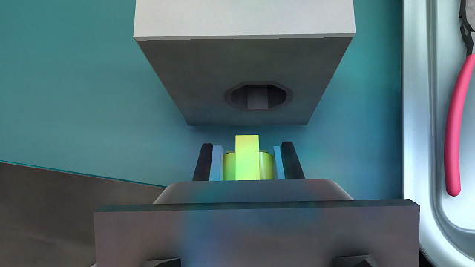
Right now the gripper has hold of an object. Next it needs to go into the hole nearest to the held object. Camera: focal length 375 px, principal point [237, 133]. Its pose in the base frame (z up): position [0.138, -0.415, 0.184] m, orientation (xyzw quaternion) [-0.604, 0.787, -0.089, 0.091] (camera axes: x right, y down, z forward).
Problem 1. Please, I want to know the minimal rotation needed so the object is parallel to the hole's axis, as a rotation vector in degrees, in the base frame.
[-3, -10, -1]
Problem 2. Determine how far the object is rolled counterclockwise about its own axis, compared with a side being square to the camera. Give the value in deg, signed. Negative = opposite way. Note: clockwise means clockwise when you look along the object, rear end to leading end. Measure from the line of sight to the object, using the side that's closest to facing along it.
0
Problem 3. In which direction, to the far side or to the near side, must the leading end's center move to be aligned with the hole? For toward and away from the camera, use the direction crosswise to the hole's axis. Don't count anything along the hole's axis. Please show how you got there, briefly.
Leading end at [247, 148], hole at [258, 97]
Gap along the axis ≈ 22.2 mm
Pushed straight in, it lands at [247, 92]
Its miss has a component of 5.5 px to the near side
Scale that way ≈ 0.88 px/mm
Offset = 5.5 / 0.88 = 6.2 mm
=> Far side
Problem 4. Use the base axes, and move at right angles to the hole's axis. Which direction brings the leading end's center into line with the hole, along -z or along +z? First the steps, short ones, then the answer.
Move right ≈ 4.3 mm, along [-0.26, -0.97, 0.01]
Move to the far side ≈ 6.3 mm, along [0.00, -0.01, -1.00]
z: 4.3 × 0.01 + 6.3 × -1.0 = -6.3 mm
=> -z
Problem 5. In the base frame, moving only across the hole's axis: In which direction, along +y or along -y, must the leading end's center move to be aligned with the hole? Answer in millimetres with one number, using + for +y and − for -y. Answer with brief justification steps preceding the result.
Move right ≈ 4.3 mm, along [-0.26, -0.97, 0.01]
Move to the far side ≈ 6.3 mm, along [0.00, -0.01, -1.00]
y: 4.3 × -0.97 + 6.3 × -0.01 = -4.2 mm
=> -4.2
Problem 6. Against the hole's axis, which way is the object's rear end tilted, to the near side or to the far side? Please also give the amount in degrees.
Near side, 10 degrees
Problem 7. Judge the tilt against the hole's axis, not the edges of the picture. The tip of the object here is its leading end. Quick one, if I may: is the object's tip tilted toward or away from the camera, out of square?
Away
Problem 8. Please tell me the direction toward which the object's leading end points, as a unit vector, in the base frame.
[0.95, -0.24, -0.18]
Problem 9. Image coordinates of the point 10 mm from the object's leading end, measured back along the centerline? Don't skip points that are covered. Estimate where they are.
[247, 174]
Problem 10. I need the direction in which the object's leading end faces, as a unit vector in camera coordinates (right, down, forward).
[0.00, -0.91, 0.42]
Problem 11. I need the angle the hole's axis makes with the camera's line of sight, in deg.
70 degrees
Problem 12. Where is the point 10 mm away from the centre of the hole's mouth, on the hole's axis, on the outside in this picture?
[258, 121]
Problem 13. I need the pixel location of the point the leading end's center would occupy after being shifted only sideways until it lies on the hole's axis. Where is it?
[259, 151]
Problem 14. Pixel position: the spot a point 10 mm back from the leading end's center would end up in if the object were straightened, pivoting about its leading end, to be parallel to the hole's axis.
[247, 175]
